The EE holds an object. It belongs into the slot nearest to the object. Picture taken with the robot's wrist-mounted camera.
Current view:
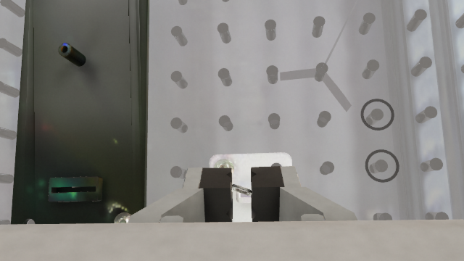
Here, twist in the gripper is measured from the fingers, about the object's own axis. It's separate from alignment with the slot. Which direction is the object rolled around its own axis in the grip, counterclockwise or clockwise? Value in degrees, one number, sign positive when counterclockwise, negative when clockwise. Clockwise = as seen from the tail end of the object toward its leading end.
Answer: -21
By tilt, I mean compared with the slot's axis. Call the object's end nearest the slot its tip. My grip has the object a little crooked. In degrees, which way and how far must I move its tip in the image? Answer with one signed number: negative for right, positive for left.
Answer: -5°
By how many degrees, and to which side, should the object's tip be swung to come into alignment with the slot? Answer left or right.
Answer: 5 degrees, right
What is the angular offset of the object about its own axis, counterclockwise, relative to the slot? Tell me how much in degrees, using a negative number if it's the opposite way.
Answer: -21
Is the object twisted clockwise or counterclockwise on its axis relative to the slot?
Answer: Clockwise
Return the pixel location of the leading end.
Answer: (241, 192)
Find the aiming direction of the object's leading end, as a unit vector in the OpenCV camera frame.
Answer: [0.03, 0.18, 0.98]
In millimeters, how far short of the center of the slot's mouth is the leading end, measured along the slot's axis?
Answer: Unclear from nearly end-on: about 25 to 46 mm. A side view would help.
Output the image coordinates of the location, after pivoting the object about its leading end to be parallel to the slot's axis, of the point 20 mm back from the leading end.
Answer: (235, 190)
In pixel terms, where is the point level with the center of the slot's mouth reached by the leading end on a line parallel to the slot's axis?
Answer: (248, 194)
